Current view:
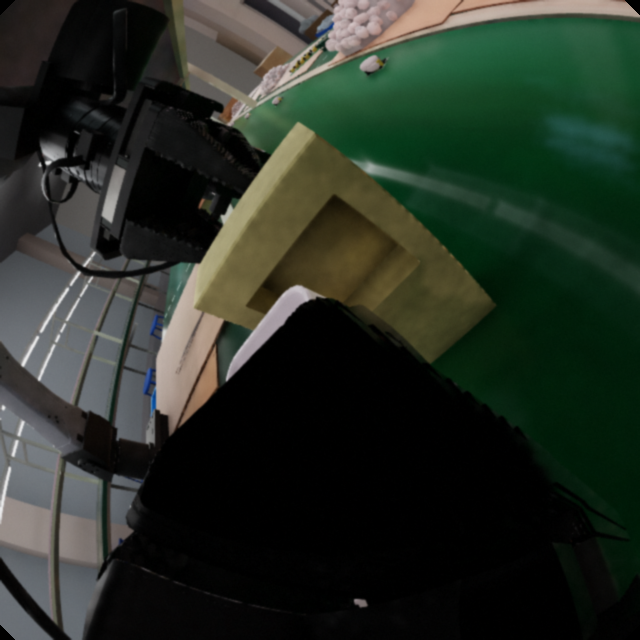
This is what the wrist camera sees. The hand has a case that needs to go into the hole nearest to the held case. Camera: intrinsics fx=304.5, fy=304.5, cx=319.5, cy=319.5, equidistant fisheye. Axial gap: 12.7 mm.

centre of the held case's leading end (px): [310, 345]
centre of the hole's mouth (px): [337, 282]
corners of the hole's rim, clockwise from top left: [333, 193], [421, 262], [339, 343], [245, 306]
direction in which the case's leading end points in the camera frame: [-0.24, -0.68, 0.69]
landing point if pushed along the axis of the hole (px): [302, 320]

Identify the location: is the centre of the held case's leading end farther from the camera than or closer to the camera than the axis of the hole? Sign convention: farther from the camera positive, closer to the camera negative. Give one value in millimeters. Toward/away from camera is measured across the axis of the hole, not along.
11

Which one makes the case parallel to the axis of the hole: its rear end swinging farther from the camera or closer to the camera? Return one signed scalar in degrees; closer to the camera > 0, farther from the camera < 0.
0

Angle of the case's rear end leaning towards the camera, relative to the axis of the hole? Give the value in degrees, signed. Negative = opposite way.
0

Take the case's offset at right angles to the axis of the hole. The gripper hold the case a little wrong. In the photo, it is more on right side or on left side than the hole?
Left side

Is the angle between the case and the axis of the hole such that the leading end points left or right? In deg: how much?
0°
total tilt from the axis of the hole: 1°
